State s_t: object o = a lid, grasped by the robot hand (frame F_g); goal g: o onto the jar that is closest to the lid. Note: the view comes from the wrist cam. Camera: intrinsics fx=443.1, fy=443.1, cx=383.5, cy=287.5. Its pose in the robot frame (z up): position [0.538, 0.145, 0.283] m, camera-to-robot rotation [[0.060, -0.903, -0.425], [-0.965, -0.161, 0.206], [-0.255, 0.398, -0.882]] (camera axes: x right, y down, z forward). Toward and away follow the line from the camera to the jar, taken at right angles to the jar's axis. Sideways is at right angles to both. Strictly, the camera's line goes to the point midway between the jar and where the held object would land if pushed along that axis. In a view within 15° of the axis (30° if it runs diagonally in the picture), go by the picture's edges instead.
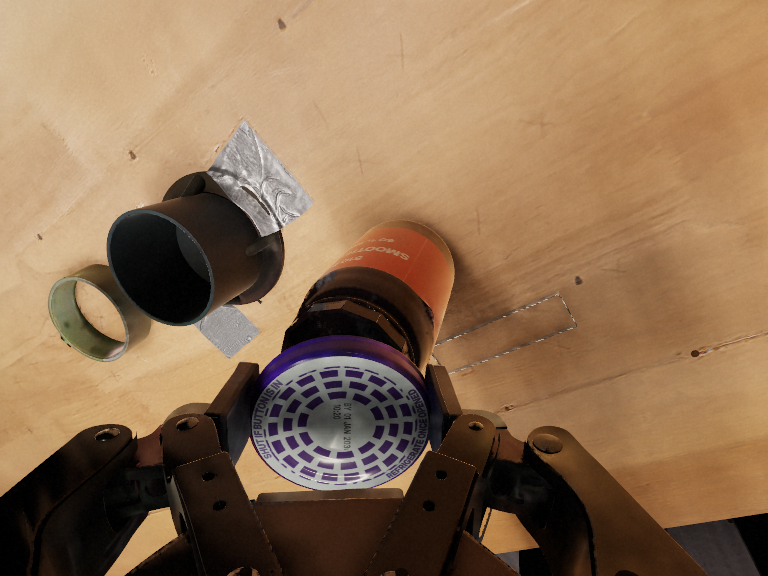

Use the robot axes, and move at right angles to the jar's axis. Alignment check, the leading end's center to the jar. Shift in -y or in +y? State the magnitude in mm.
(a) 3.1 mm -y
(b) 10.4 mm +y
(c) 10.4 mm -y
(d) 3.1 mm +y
b
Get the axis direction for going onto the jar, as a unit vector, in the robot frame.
[0.00, 0.00, -1.00]
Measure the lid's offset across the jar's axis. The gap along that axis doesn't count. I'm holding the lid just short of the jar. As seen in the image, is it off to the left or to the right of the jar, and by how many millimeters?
To the right, 8.2 mm
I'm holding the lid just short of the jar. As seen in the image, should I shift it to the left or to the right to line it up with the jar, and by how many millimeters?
To the left, 8.2 mm
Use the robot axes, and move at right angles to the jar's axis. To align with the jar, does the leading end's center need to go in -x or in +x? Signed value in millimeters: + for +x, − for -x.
-3.7
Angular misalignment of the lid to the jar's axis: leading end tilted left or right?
Left
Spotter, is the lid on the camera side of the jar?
Yes
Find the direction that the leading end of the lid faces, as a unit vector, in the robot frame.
[0.00, 0.31, -0.95]
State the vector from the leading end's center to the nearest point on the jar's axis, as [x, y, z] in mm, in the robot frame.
[-3.7, 10.4, 0.0]
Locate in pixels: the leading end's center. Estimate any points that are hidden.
(342, 411)
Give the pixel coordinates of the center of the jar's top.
(342, 369)
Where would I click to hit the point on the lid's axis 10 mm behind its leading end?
(341, 430)
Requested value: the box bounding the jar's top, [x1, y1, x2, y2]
[280, 308, 409, 423]
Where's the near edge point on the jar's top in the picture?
(370, 318)
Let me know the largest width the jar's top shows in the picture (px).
135
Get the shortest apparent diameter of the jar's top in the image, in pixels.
106
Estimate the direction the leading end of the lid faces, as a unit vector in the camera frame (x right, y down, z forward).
[-0.06, -0.43, 0.90]
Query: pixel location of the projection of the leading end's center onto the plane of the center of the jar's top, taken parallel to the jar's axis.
(365, 367)
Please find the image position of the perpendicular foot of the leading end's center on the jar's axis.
(316, 412)
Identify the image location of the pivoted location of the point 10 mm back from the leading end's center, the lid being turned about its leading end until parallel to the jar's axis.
(332, 429)
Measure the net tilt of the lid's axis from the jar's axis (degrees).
18.0
